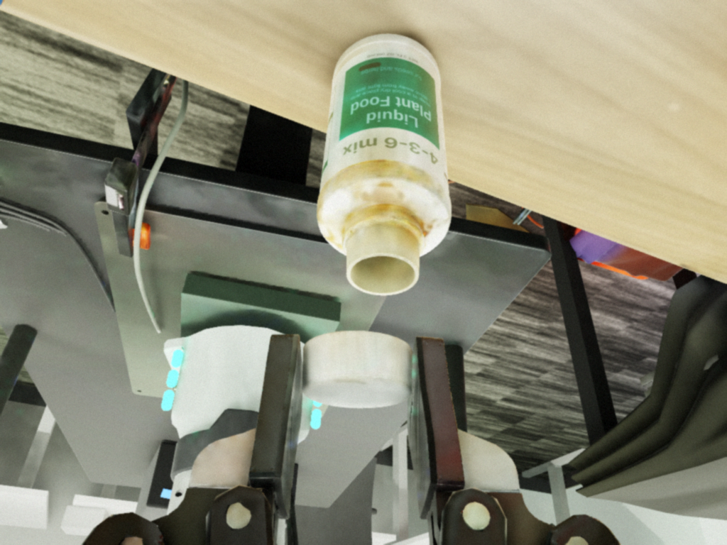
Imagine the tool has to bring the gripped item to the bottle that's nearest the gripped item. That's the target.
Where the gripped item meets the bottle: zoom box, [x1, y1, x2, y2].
[210, 70, 550, 410]
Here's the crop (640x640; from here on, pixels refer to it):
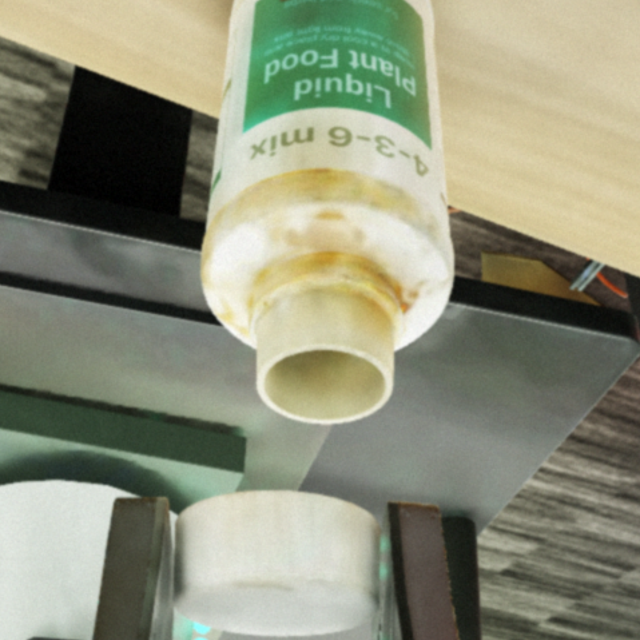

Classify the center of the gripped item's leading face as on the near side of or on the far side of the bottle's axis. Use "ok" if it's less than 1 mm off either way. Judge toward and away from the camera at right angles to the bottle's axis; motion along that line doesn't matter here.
near side

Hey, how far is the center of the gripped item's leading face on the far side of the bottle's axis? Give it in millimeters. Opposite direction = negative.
-10

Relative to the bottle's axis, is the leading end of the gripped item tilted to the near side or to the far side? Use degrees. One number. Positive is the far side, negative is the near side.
-8

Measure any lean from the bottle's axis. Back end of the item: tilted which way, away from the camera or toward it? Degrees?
Away from the camera, 8°

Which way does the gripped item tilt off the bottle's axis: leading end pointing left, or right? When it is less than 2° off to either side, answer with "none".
none

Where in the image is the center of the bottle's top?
(324, 387)

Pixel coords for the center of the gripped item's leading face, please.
(277, 526)

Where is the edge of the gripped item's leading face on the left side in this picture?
(175, 525)

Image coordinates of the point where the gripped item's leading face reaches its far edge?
(278, 559)

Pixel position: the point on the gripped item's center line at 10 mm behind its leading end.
(275, 601)

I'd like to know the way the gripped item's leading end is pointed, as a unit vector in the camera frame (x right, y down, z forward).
[0.02, -0.88, 0.47]

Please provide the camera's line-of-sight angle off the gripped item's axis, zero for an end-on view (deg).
70°

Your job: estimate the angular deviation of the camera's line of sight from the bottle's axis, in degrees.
55°

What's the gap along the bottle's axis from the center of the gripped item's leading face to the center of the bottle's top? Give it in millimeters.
29 mm

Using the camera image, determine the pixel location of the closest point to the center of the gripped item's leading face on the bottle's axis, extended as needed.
(322, 560)

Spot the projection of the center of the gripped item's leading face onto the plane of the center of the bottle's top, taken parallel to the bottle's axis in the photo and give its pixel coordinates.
(284, 349)
